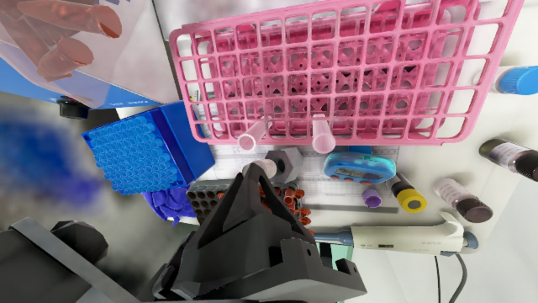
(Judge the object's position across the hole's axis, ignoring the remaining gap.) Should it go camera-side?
Yes.

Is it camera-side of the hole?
No.
